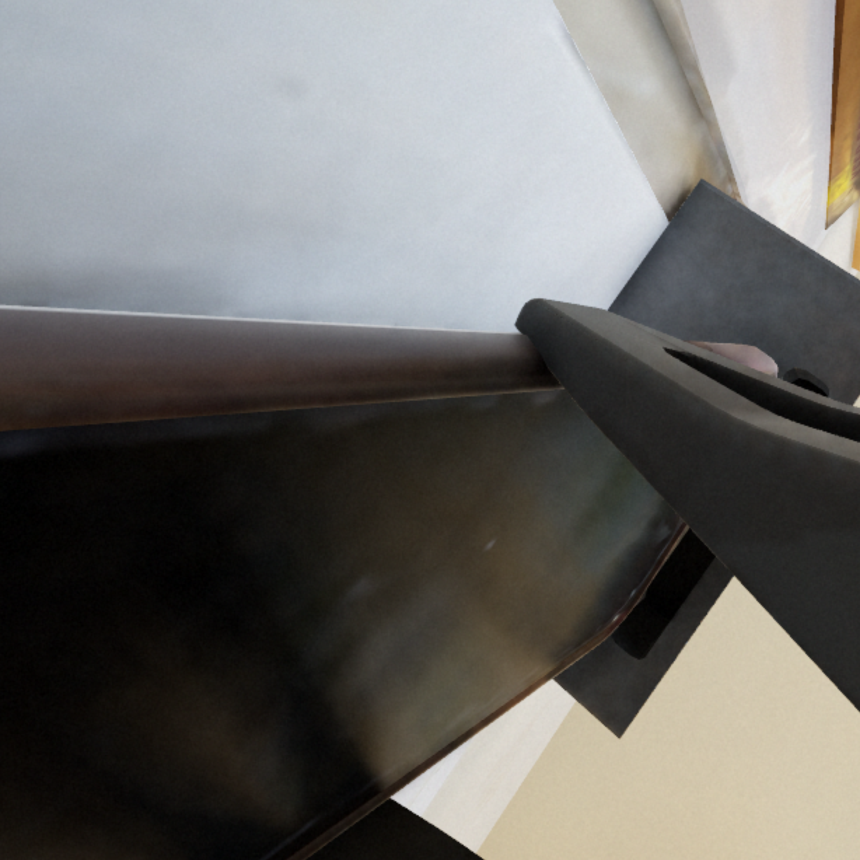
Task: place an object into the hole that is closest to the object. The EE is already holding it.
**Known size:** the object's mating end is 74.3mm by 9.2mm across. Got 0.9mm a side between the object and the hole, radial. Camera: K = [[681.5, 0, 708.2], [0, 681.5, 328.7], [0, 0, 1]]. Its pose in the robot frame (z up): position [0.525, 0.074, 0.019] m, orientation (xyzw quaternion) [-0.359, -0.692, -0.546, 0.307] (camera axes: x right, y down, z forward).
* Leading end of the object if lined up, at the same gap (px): (713, 514)
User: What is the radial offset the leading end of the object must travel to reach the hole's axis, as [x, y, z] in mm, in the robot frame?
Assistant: [1.0, 0.0, 7.4]
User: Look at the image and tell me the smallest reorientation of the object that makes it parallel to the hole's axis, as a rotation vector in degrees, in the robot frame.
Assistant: [-8, 0, -12]
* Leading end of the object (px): (689, 490)
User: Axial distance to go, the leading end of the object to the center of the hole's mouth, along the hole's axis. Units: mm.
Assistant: Can't tell exactly from nearly end-on: roughly 0 to 14 mm. A side view would settle it.
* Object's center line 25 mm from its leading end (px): (634, 514)
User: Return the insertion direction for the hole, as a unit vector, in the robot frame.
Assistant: [0.00, 1.00, 0.00]
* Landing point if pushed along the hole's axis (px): (694, 488)
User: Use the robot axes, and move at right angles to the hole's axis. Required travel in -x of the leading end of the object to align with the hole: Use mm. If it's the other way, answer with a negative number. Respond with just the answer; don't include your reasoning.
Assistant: -1
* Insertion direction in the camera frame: [0.16, 0.15, 0.98]
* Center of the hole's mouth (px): (717, 510)
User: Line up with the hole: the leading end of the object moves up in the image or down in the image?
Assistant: Down
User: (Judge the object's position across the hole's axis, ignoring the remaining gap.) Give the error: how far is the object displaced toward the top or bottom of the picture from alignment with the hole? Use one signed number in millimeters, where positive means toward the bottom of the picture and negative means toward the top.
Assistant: -5 mm
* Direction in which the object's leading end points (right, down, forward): [0.38, 0.04, 0.92]
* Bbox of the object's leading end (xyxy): [614, 369, 772, 604]
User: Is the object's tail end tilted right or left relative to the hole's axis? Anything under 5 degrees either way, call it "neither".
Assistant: Left
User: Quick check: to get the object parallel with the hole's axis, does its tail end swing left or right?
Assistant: Right
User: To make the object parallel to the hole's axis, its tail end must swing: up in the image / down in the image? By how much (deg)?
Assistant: 5.7 degrees up
